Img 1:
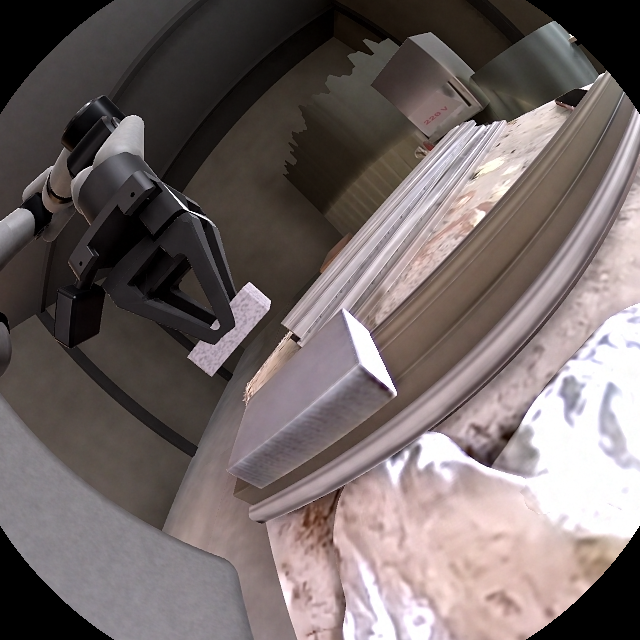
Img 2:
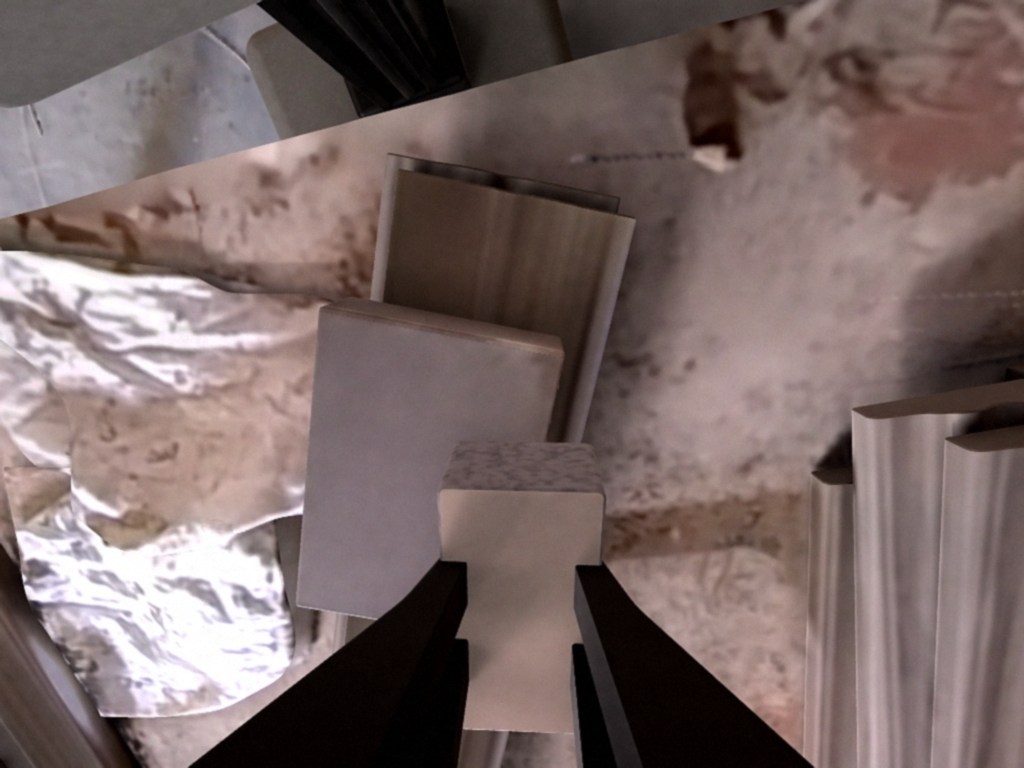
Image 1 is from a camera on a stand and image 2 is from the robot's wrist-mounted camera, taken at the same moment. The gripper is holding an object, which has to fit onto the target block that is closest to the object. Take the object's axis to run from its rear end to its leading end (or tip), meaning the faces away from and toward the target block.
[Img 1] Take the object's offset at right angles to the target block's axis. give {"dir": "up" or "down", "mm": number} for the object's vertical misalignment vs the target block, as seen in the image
{"dir": "up", "mm": 8}

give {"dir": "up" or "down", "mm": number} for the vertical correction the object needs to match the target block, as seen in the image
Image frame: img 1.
{"dir": "down", "mm": 8}

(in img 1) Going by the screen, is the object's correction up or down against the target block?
The correction is down on the screen.

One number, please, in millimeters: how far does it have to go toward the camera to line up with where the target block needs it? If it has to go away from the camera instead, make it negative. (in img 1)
+31 mm
